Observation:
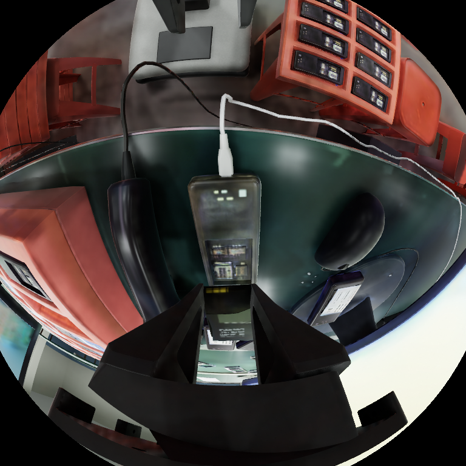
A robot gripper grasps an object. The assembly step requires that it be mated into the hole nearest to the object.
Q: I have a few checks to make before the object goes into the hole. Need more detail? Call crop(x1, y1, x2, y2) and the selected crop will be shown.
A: crop(180, 200, 330, 350)
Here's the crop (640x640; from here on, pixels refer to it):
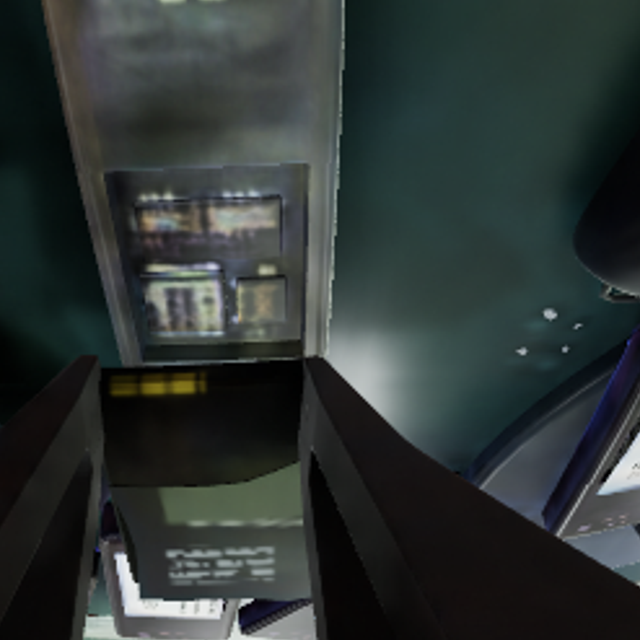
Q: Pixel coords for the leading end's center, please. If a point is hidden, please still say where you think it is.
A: [210, 476]
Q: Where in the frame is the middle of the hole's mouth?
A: [215, 276]
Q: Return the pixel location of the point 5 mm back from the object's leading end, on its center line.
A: [210, 497]
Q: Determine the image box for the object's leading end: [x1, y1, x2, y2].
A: [89, 354, 308, 564]
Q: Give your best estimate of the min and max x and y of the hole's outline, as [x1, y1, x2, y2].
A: [101, 162, 311, 362]
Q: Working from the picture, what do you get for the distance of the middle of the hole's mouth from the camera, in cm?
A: 15.3 cm
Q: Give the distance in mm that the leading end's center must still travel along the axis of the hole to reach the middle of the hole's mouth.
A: 39.3 mm
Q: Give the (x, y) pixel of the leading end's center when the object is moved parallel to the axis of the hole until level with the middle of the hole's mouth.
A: [211, 308]
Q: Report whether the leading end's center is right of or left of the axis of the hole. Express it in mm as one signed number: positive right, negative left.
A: -0.7
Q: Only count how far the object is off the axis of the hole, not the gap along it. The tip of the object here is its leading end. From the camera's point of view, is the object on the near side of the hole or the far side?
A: The far side.
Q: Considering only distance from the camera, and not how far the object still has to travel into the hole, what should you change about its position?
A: Move it closer to the camera
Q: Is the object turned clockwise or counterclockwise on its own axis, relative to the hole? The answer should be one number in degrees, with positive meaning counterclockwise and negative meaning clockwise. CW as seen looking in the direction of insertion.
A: 0
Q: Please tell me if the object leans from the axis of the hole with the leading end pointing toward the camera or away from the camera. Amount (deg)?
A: 14 deg away
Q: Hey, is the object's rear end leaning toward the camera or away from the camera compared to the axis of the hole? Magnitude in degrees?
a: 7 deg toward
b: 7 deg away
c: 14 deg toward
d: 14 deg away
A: c
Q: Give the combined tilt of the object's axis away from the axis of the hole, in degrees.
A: 14
